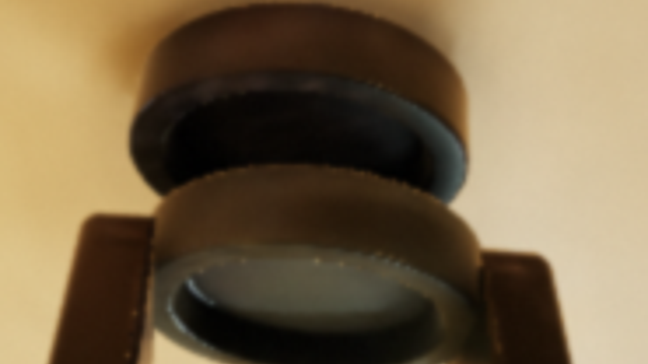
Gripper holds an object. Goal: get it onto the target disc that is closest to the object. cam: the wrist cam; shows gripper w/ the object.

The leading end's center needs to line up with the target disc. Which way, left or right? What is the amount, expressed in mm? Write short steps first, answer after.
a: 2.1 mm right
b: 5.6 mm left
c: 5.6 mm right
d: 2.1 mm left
Leading end at (313, 246), target disc at (296, 166)
Gap along the axis ≈ 4.8 mm
Pushed straight on, it lands at (316, 202)
Its miss has a component of 22.8 px right
Scale that way ≈ 10.63 px/mm
Offset = 22.8 / 10.63 = 2.1 mm
=> d
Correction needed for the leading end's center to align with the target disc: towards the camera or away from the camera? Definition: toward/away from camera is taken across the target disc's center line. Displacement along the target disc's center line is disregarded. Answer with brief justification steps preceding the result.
Leading end at (313, 246), target disc at (296, 166)
Gap along the axis ≈ 4.8 mm
Pushed straight on, it lands at (316, 202)
Its miss has a component of 33.8 px away from the camera
Scale that way ≈ 5.27 px/mm
Offset = 33.8 / 5.27 = 6.4 mm
=> towards
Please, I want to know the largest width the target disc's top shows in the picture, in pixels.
342
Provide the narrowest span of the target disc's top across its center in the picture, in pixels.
174
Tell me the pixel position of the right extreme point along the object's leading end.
(481, 263)
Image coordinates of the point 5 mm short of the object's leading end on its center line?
(308, 296)
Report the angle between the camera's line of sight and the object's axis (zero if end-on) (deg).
64
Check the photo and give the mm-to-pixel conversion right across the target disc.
10.9
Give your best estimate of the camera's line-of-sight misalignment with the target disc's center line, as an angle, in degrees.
60
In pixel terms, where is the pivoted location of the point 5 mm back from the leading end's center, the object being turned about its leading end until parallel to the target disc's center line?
(309, 295)
